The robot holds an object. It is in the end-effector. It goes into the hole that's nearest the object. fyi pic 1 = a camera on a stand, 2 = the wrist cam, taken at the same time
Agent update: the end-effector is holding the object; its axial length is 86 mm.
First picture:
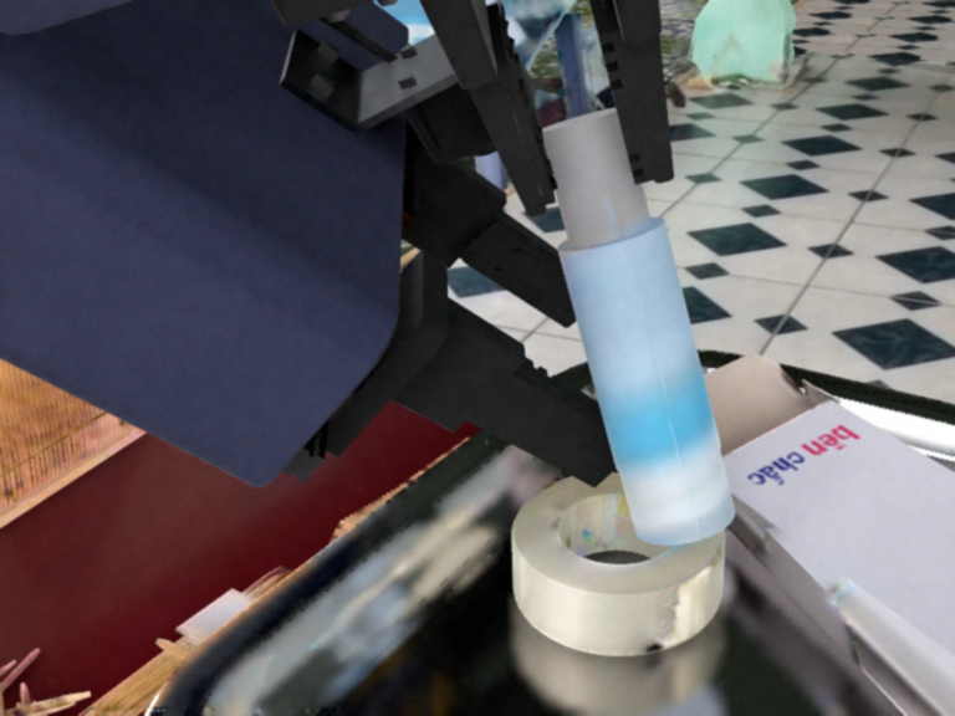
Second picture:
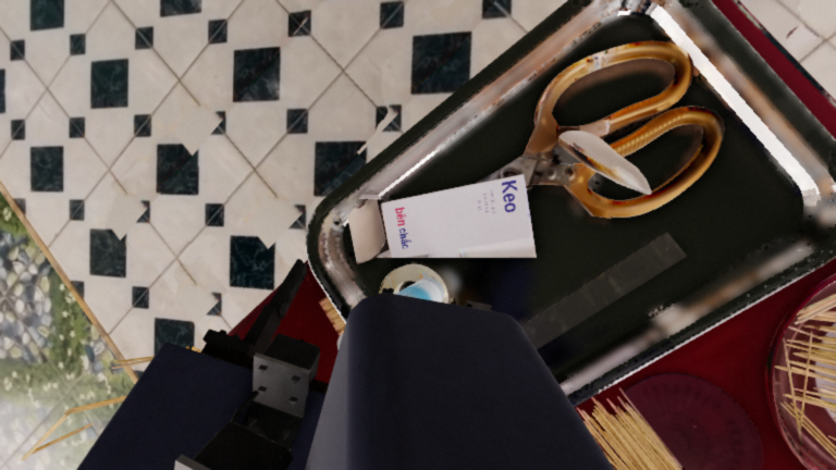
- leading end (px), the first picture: [684, 520]
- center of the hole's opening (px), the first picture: [617, 527]
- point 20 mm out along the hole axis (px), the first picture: [618, 450]
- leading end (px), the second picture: [429, 292]
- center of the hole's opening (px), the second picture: [410, 300]
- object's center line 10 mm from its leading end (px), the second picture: [423, 297]
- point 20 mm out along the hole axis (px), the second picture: [403, 305]
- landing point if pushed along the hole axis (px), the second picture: [432, 289]
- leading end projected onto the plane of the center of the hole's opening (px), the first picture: [682, 558]

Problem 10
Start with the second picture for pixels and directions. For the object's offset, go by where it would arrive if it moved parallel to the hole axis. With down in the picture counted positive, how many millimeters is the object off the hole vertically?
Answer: -7.9 mm

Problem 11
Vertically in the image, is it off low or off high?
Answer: High

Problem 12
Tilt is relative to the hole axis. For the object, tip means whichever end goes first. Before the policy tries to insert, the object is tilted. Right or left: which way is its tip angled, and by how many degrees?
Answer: Right, 14.6 degrees

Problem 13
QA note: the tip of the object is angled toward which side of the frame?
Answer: Right

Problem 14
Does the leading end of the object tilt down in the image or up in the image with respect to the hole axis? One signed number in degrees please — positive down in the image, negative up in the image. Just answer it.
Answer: -9.6

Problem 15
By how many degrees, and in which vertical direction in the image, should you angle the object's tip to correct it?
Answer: 9.6° down
